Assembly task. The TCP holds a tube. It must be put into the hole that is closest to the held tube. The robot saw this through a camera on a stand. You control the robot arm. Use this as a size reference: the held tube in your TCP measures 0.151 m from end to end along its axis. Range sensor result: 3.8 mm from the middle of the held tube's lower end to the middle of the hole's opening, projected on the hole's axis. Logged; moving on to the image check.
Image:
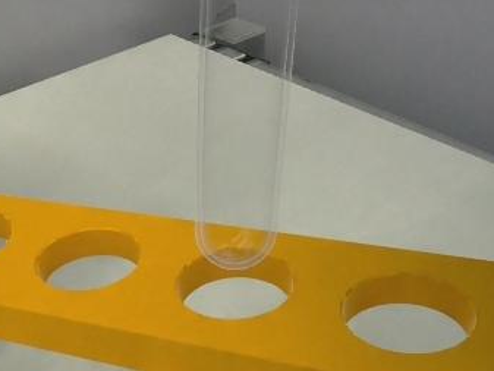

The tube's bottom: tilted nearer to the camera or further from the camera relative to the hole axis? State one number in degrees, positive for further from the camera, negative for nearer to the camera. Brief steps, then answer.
If it were straight, the tube would be seen about 55° from end-on
It's seen about 60° from end-on
Its back end leans 60 - 55 = 5° further from the camera, so its bottom points nearer to the camera
Answer: -5
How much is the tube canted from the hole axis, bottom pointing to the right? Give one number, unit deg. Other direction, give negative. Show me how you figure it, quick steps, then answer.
Bottom at [233, 264]
30 mm back along its center line: [242, 108]
If it were straight, that would be at [226, 115]
The difference has a component of 16.1 px to the right
At about 6.1 px/mm, that's 16.1 / 6.1 = 2.6 mm
Its back end leans asin(2.6 / 30) = 5° that way, so its bottom points to the left
Answer: -5
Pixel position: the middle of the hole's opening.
[234, 281]
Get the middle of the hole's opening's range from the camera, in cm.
15.9 cm
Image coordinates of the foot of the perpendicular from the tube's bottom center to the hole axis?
[233, 265]
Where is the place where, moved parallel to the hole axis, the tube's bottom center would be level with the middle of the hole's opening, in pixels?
[234, 280]
